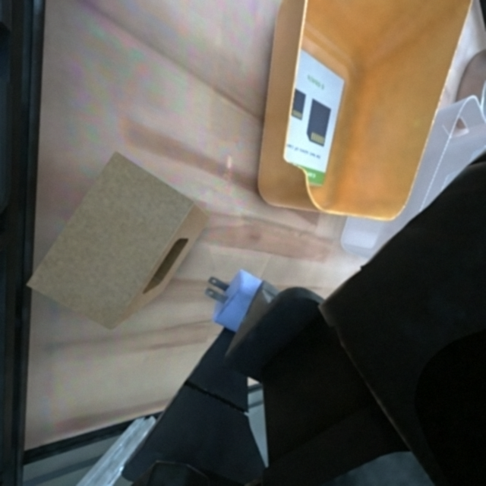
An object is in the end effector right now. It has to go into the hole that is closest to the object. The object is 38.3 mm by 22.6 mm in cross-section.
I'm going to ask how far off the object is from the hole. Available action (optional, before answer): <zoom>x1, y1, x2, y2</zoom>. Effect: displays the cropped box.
<zoom>120, 180, 290, 350</zoom>
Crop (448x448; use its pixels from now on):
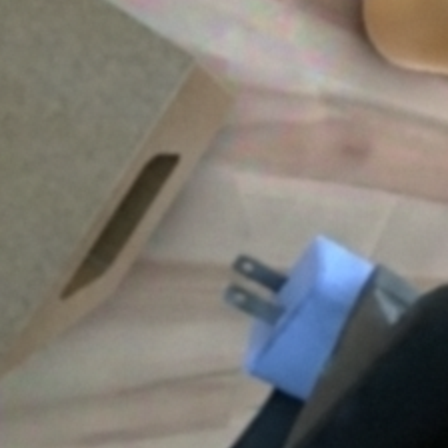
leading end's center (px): (231, 273)
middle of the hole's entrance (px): (127, 220)
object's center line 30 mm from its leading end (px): (323, 322)
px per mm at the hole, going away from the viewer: 1.1
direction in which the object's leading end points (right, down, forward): [-0.82, -0.52, -0.23]
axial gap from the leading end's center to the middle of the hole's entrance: 29.3 mm
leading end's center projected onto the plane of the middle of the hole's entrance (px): (134, 215)

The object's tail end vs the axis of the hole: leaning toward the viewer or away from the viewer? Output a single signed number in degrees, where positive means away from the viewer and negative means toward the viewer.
8

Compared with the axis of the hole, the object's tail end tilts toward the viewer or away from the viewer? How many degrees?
away, 8°

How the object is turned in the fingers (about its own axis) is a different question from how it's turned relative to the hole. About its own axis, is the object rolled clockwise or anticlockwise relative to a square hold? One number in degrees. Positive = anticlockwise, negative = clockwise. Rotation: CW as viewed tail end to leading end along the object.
0

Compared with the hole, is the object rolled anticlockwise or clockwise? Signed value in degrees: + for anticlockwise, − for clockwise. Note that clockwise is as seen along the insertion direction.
17

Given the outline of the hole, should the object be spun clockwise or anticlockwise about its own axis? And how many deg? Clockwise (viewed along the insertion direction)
clockwise, 17°

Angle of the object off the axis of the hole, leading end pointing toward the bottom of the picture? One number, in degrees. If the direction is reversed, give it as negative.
3

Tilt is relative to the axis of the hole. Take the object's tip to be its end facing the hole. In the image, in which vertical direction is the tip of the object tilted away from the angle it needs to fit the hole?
Down

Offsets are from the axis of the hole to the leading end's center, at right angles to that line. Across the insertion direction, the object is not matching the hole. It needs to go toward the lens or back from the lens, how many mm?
Toward the lens, 3.3 mm.

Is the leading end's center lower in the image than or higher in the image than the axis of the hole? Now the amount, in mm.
higher, 1.9 mm
